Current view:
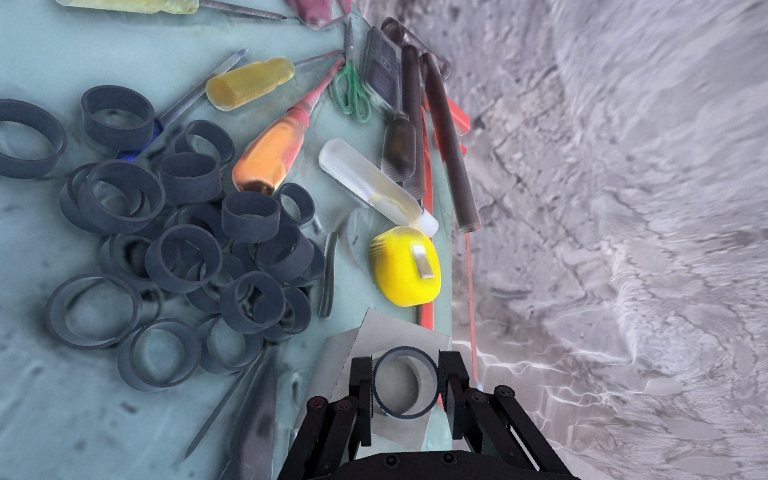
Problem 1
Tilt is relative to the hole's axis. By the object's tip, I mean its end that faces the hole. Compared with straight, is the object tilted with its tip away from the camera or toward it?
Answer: It's tilted with its tip away from the camera.
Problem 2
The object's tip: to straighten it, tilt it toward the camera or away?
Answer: Toward, by 11°.
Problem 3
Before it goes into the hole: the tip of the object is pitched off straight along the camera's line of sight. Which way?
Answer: Away from the lens
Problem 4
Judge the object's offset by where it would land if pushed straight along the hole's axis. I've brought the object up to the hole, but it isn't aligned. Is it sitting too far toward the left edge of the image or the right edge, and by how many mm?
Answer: The right edge, 7.7 mm
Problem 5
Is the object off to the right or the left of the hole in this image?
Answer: The right
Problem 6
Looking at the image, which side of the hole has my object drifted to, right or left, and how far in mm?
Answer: Right, 7.7 mm
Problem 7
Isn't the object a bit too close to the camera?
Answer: Yes
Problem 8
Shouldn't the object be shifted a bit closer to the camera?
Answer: No
